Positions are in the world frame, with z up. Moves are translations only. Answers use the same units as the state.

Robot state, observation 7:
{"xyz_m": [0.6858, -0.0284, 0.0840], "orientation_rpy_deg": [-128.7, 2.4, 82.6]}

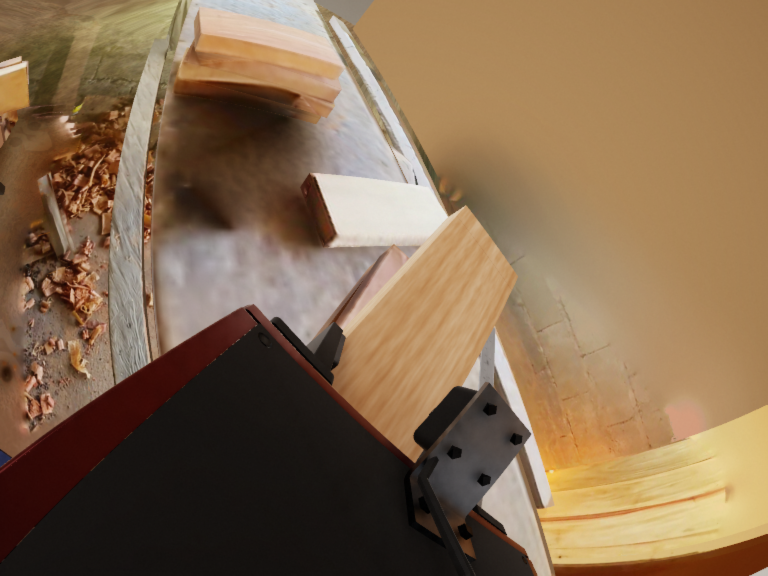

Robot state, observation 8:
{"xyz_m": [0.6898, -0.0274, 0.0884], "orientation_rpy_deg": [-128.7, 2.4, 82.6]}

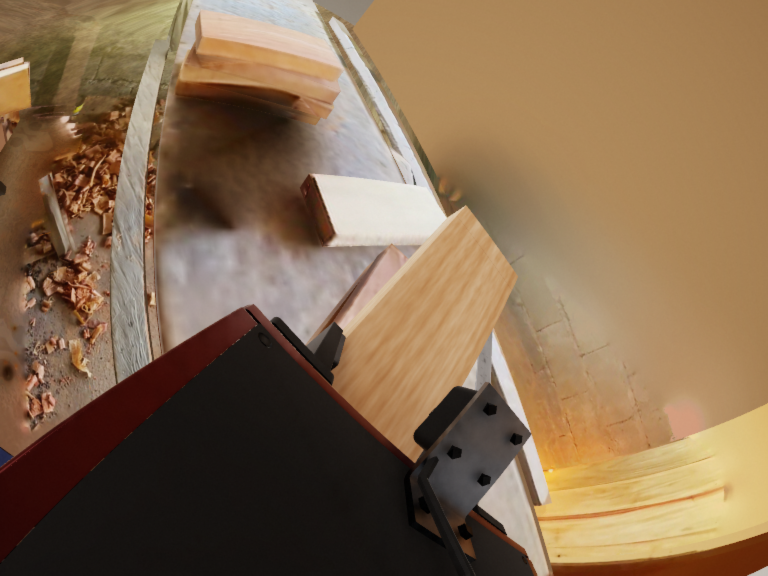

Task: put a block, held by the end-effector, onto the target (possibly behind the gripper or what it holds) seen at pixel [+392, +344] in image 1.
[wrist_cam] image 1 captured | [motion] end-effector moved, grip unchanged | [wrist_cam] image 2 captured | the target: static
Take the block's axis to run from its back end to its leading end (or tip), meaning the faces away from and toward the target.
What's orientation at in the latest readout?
[-128.7, 2.4, 82.6]
